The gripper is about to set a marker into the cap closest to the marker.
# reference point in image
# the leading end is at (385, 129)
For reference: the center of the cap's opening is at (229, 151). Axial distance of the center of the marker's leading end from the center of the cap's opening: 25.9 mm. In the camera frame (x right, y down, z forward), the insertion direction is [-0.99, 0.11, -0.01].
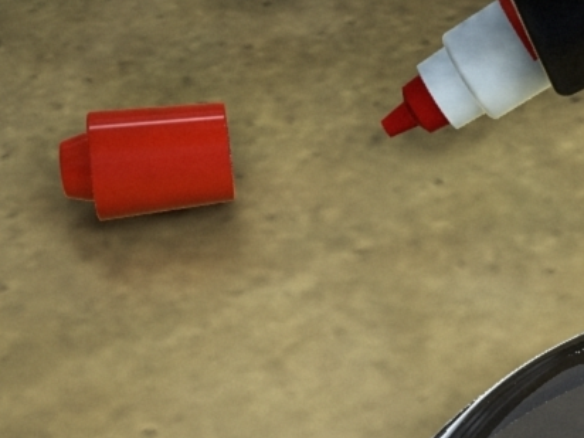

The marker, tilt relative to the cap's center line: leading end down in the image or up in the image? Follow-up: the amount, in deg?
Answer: down, 26 deg
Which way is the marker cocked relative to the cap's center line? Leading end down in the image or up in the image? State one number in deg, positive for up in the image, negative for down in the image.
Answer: -26
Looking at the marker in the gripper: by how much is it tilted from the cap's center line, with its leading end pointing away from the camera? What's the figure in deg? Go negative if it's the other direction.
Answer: 12
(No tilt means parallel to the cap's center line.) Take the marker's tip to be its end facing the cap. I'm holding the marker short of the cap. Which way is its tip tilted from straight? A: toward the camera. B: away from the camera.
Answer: B
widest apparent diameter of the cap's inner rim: 80 px
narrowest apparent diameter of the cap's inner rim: 1 px
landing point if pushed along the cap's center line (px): (229, 146)
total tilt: 28 deg
